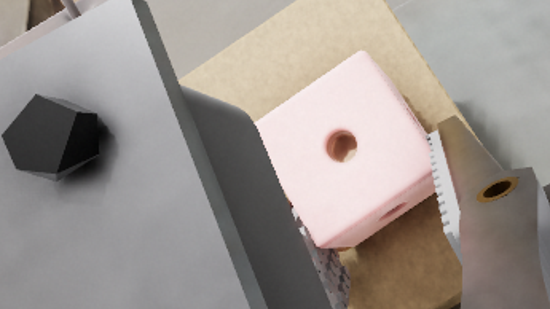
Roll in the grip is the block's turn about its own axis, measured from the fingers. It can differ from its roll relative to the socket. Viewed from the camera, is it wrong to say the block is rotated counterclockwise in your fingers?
No
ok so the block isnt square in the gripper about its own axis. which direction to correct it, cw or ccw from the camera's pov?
cw
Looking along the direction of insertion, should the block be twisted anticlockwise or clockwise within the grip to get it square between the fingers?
clockwise
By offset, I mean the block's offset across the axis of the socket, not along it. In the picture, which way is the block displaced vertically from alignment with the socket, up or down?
Up
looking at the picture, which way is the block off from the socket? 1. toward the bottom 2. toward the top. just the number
2
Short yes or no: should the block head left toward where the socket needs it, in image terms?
Yes
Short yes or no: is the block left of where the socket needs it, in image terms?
No
